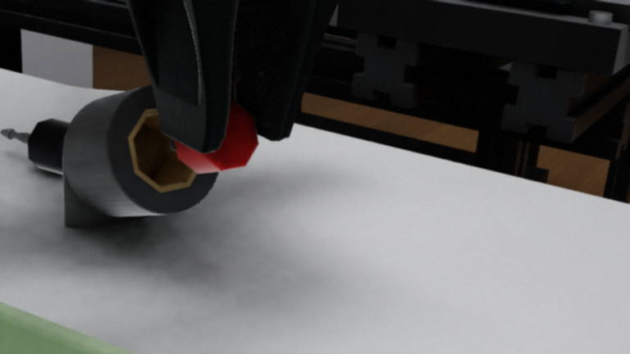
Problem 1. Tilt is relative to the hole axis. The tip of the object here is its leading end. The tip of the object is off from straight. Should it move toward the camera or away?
toward

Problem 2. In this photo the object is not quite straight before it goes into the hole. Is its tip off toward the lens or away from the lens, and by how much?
Away from the lens, 6°

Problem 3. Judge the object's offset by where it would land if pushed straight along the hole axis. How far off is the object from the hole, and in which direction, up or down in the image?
0.8 mm up

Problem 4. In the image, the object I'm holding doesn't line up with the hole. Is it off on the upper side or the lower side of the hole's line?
upper

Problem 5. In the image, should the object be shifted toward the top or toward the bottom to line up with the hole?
Toward the bottom
